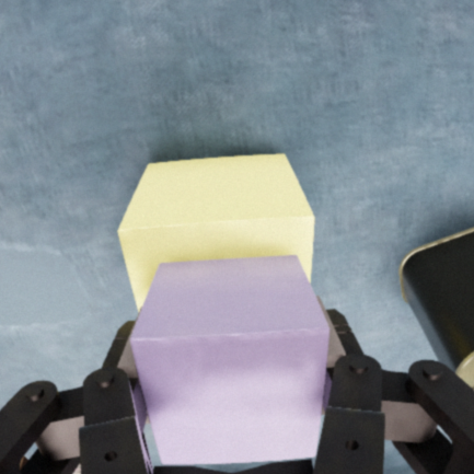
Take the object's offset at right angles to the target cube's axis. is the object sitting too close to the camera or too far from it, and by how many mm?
too far from the camera, 3 mm
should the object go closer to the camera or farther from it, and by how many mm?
closer to the camera, 3 mm
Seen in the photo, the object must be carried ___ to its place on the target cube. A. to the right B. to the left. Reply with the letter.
B
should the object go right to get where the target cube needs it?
no
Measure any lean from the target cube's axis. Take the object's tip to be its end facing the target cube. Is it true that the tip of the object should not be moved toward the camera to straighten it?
No
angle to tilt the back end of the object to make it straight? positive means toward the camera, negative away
-12°
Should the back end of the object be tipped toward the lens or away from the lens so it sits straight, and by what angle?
Away from the lens, 12°
